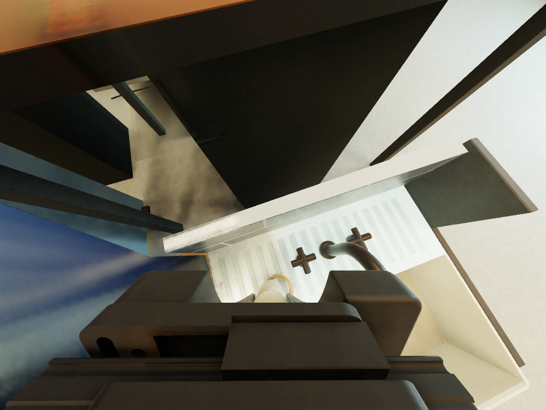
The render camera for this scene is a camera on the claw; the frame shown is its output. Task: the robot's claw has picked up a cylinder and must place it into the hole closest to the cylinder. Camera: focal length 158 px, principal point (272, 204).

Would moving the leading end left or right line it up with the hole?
right

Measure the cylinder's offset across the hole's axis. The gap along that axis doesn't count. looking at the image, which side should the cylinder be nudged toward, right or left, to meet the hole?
right

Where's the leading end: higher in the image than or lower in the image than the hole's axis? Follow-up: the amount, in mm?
higher, 0.7 mm
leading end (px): (271, 292)
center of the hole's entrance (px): (278, 292)
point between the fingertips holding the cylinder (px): (269, 297)
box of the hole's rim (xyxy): [266, 278, 290, 306]
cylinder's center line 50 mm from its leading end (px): (270, 300)
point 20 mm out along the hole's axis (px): (279, 295)

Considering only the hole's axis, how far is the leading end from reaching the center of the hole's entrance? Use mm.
Can't tell exactly when looking along the axis: probably 0 to 10 mm. A look from the side would help.
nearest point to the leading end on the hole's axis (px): (278, 292)
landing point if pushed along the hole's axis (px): (271, 291)
